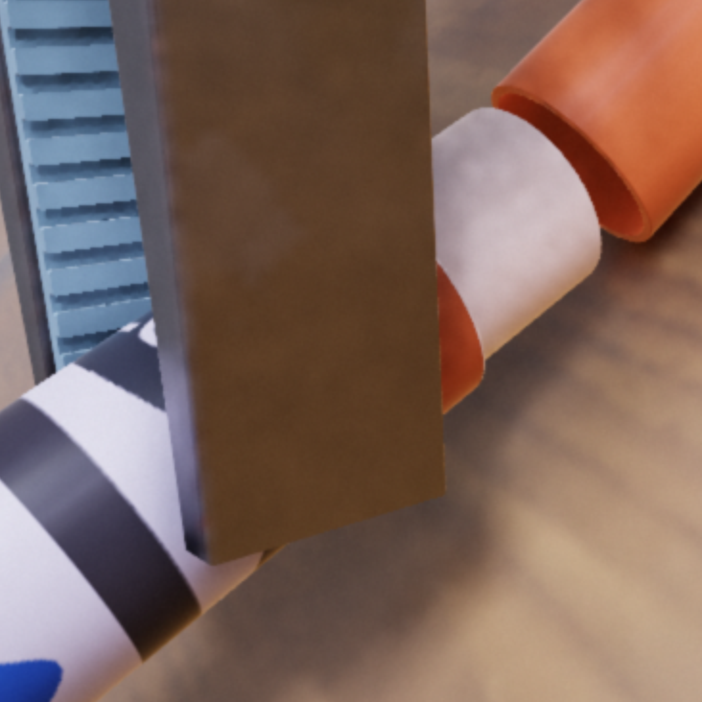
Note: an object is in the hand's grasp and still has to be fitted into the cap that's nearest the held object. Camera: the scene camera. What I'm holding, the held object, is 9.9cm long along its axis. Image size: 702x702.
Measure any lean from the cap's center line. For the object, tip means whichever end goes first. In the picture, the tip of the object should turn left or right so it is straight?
left
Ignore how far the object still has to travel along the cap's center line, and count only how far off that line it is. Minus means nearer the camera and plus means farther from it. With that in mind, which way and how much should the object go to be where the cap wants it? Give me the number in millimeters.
+7.4 mm
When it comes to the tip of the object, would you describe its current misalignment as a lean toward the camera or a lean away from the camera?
Away
